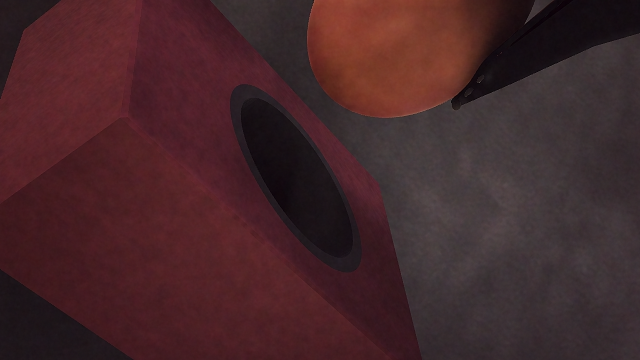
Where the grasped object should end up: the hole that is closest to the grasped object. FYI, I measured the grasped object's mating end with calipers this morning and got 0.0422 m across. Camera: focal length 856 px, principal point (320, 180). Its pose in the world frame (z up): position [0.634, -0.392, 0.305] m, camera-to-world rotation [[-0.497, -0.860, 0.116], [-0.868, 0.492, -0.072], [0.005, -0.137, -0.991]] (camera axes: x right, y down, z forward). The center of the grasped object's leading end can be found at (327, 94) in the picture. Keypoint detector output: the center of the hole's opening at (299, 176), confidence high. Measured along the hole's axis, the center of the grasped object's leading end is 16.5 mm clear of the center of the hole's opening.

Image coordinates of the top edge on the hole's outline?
(248, 98)
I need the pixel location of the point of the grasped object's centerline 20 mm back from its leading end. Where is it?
(391, 33)
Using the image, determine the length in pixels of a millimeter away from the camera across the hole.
1.4
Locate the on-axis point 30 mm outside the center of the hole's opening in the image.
(405, 108)
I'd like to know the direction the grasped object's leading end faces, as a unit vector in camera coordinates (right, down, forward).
[-0.73, 0.68, 0.07]
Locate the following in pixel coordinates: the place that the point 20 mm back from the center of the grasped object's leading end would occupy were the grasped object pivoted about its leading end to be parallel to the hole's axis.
(399, 45)
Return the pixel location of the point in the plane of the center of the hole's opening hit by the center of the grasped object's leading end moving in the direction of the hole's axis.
(270, 131)
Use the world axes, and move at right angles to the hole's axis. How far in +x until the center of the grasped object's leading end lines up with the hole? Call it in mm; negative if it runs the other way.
-12.3
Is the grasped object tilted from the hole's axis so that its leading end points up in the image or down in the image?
Down
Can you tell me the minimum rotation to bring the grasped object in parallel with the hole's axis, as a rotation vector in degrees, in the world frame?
[-12, -5, -12]
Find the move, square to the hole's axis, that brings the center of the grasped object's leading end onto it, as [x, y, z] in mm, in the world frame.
[-12.3, -0.9, -2.1]
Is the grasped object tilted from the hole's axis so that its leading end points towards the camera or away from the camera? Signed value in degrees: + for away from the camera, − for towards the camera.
-14.3
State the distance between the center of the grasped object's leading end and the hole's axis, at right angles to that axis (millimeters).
12.5
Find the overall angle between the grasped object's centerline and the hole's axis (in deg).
17.6
